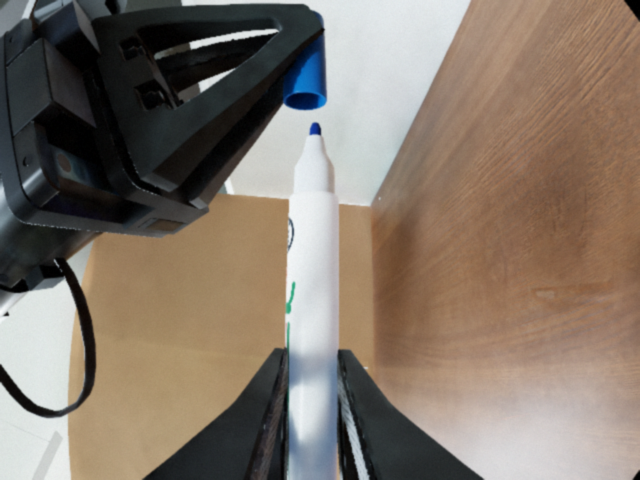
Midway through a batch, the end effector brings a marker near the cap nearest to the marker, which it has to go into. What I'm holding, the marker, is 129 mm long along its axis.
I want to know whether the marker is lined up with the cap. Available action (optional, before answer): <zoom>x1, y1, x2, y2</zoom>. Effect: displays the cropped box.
<zoom>250, 40, 410, 200</zoom>
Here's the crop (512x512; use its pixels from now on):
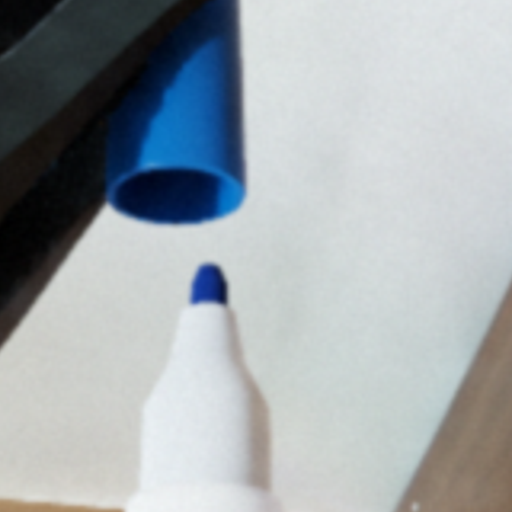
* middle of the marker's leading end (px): [209, 263]
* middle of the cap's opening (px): [175, 196]
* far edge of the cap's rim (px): [176, 222]
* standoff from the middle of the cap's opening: 8 mm
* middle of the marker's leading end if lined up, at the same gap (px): [175, 263]
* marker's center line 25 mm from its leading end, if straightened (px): [211, 490]
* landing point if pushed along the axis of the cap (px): [209, 197]
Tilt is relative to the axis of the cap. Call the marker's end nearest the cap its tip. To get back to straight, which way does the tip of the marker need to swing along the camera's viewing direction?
Toward the camera
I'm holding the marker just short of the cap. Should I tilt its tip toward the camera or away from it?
Toward the camera.
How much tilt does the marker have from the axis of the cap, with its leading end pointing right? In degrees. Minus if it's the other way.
+1.4
